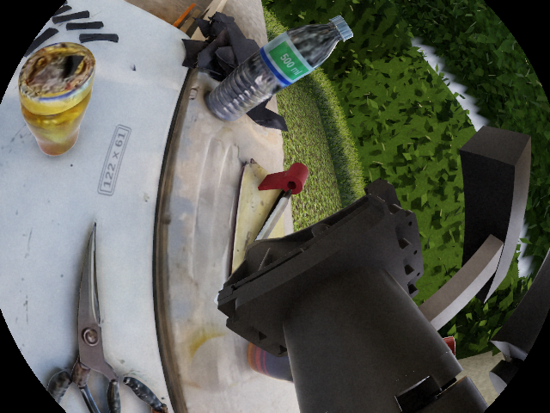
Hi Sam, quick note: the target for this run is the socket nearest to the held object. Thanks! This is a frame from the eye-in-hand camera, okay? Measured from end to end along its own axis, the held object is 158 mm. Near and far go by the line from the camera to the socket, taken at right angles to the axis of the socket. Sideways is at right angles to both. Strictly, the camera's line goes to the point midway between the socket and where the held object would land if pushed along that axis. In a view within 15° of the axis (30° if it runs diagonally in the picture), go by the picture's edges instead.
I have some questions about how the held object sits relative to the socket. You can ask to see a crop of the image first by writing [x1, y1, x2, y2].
[250, 140, 350, 240]
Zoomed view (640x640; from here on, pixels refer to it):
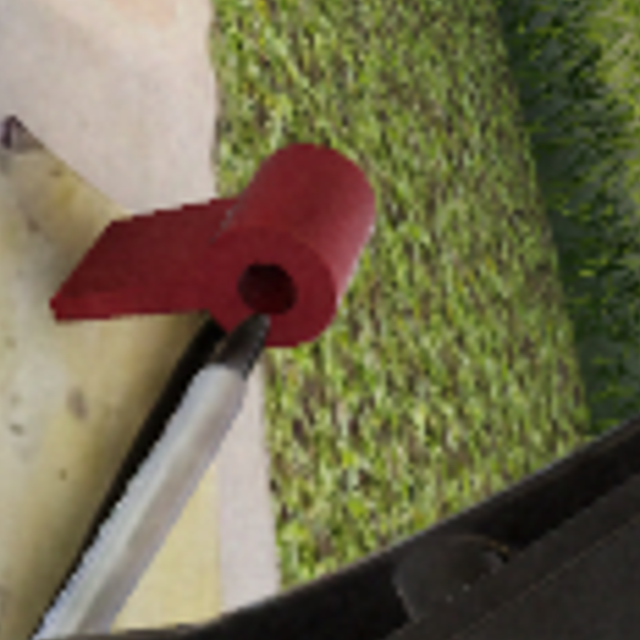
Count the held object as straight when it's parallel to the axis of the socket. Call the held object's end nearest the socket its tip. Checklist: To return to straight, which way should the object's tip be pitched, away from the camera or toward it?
The tip should be pitched 2° away from the camera.
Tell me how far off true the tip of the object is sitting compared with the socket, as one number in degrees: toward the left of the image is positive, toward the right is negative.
-2°
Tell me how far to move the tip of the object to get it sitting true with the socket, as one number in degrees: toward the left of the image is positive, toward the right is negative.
2°
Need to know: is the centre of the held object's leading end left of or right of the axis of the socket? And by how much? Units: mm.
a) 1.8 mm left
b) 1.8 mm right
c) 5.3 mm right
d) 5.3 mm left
b
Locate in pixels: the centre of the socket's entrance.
[266, 289]
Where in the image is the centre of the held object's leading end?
[261, 318]
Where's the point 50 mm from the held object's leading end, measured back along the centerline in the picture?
[160, 484]
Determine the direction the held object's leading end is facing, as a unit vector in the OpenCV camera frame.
[0.39, -0.60, 0.70]
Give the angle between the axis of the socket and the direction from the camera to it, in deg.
36 degrees
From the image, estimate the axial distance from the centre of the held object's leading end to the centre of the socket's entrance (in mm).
8.9 mm
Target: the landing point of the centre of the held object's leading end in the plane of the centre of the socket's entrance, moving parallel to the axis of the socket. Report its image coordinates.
[274, 294]
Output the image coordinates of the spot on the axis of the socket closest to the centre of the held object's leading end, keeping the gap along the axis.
[253, 313]
